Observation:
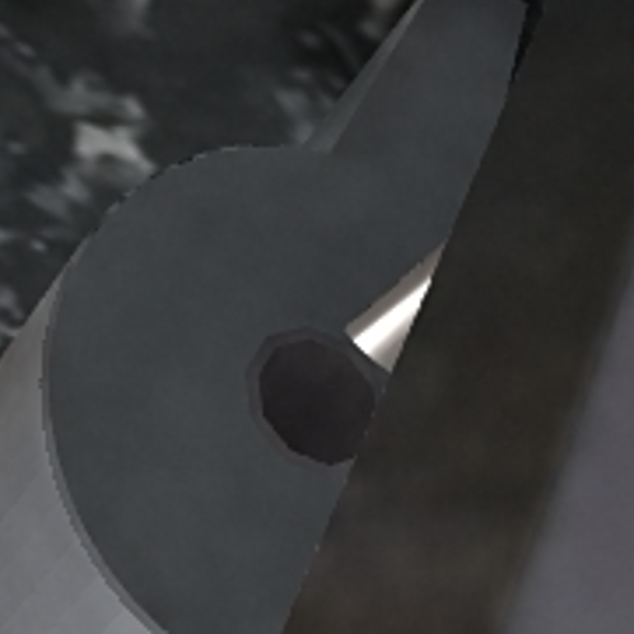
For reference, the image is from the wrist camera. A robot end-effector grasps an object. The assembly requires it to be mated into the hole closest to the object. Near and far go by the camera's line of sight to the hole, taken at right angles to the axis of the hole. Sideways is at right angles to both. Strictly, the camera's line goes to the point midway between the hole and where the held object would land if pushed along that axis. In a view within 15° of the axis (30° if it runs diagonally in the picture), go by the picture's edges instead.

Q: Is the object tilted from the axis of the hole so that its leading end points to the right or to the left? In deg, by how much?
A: 2 degrees left

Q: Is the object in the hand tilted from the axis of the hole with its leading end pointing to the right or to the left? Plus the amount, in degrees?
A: 2 degrees left

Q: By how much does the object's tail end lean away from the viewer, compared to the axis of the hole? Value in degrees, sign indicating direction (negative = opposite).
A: 12

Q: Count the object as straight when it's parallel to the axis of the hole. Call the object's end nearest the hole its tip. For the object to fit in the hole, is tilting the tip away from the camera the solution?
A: Yes
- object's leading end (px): (377,354)
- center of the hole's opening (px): (318,401)
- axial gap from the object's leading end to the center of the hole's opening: 22.5 mm

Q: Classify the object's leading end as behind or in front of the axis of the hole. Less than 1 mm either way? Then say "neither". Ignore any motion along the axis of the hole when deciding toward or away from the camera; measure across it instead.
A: in front

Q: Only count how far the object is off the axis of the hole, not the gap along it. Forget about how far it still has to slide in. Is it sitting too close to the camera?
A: Yes
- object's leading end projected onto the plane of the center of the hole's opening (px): (255,486)
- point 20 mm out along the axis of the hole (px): (426,284)
